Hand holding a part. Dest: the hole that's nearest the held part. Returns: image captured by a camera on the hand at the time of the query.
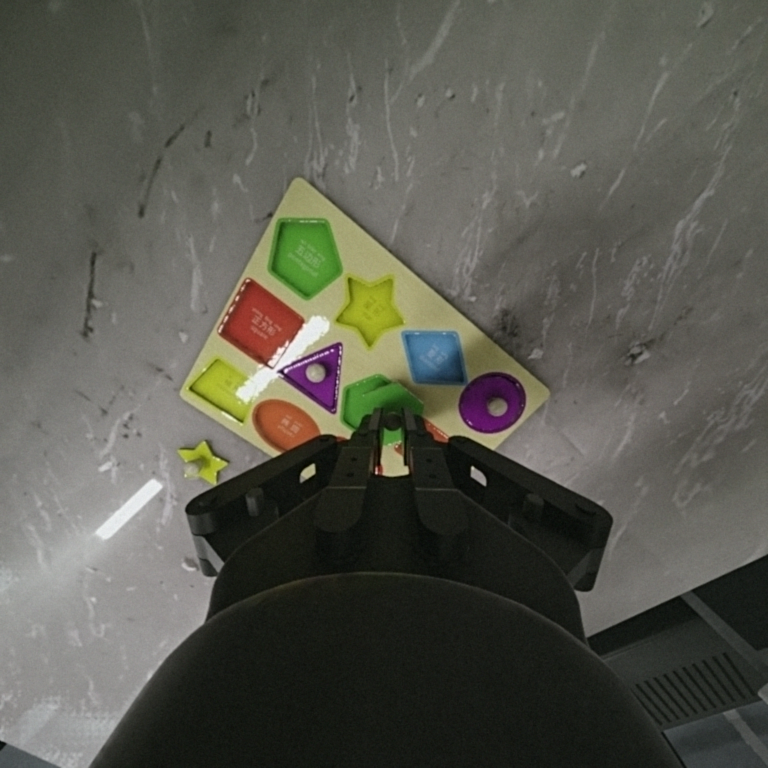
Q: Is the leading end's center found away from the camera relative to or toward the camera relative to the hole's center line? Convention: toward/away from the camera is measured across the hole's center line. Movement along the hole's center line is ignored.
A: Toward
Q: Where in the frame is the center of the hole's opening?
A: (374, 409)
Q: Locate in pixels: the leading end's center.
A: (390, 414)
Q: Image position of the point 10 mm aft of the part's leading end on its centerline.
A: (390, 420)
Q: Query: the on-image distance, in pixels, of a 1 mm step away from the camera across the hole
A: 1.2
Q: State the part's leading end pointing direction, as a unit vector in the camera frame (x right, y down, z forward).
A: [0.04, -0.29, 0.96]
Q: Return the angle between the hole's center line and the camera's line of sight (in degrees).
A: 23
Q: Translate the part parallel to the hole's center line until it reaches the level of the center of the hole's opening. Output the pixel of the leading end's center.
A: (390, 409)
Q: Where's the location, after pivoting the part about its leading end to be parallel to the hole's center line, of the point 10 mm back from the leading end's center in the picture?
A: (390, 420)
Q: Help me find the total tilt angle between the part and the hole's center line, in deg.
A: 1
